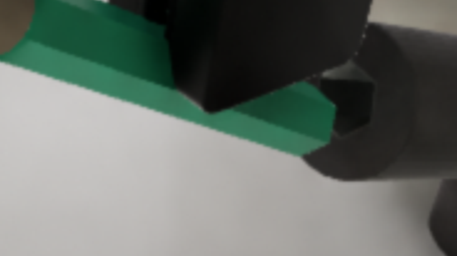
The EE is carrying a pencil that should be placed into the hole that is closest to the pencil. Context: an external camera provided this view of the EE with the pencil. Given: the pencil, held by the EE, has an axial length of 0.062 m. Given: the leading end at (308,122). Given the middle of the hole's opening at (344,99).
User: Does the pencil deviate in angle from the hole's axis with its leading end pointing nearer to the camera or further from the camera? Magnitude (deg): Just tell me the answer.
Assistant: Further, 1 deg
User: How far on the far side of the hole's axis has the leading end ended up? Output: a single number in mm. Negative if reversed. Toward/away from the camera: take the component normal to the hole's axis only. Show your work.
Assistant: Leading end at (308,122), hole at (344,99)
Gap along the axis ≈ 8.1 mm
Pushed straight in, it lands at (347,123)
Its miss has a component of 3.5 px nearer to the camera
Scale that way ≈ 6.96 px/mm
Offset = 3.5 / 6.96 = 0.5 mm
So: -0.5
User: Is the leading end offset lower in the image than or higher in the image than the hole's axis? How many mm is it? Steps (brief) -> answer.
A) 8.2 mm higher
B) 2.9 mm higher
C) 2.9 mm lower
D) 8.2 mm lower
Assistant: Leading end at (308,122), hole at (344,99)
Gap along the axis ≈ 8.1 mm
Pushed straight in, it lands at (347,123)
Its miss has a component of 23.8 px toward the bottom of the picture
Scale that way ≈ 8.27 px/mm
Offset = 23.8 / 8.27 = 2.9 mm
So: C
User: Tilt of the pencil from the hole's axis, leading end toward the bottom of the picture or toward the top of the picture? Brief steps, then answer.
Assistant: Leading end at (308,122)
30 mm back along its center line: (139,61)
If it were straight, that would be at (131,115)
The difference has a component of 54.9 px toward the top of the picture
At about 10.27 px/mm, that's 54.9 / 10.27 = 5.3 mm
Its back end leans asin(5.3 / 30) = 10° that way, so its leading end points toward the bottom of the picture
So: Down
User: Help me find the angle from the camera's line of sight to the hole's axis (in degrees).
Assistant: 33 deg
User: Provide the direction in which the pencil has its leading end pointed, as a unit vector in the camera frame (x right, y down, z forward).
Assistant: [0.63, 0.26, 0.73]
